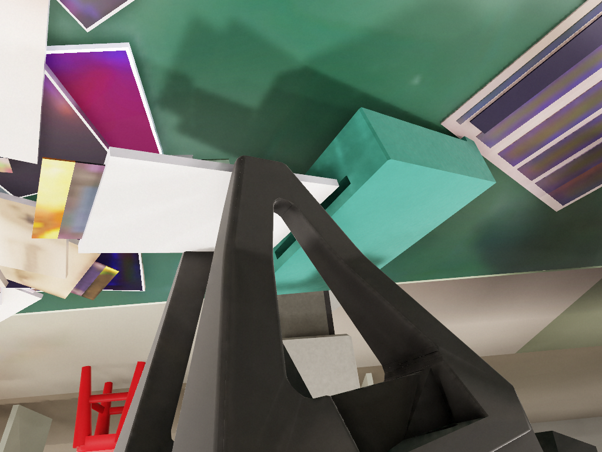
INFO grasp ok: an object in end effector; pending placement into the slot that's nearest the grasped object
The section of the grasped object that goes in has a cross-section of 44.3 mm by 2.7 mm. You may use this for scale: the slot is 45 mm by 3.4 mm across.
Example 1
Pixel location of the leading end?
(299, 219)
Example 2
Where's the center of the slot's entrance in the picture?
(308, 221)
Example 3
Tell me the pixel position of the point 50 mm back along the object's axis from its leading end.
(148, 210)
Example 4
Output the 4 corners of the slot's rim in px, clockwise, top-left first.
(346, 174), (350, 183), (277, 259), (274, 251)
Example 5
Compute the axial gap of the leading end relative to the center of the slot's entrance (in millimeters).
1.5 mm
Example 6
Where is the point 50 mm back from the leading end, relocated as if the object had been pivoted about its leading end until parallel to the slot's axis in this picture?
(148, 210)
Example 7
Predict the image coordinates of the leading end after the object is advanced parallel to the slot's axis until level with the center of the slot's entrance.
(302, 219)
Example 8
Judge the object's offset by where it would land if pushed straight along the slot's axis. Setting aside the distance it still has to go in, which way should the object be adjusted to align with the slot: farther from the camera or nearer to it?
Nearer
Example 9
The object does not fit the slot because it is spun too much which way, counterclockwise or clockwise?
clockwise
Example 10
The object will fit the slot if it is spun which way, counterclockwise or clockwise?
counterclockwise
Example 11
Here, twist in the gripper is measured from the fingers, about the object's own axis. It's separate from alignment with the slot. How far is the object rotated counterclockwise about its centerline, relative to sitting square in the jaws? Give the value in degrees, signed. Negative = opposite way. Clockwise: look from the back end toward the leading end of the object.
0
